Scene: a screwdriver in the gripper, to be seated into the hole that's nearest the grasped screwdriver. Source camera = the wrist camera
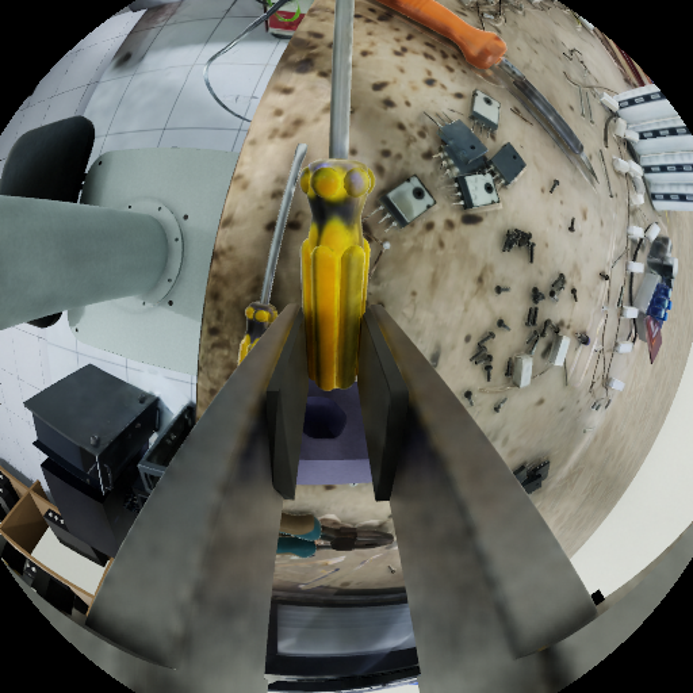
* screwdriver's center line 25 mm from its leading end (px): (333, 317)
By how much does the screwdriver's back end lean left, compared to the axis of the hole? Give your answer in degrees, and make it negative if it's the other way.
13
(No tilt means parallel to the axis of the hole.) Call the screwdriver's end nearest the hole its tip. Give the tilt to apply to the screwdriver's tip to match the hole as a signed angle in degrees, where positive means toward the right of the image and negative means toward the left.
-13°
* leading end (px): (333, 377)
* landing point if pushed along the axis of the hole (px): (326, 396)
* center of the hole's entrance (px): (320, 416)
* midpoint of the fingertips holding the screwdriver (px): (334, 347)
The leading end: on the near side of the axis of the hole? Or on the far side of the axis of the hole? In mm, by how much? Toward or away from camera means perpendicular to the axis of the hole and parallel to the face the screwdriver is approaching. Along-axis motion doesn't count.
far side, 10.3 mm
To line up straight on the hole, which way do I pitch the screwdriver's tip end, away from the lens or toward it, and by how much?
Toward the lens, 3°
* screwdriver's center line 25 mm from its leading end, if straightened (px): (352, 319)
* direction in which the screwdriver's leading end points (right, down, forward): [-0.04, 0.79, 0.61]
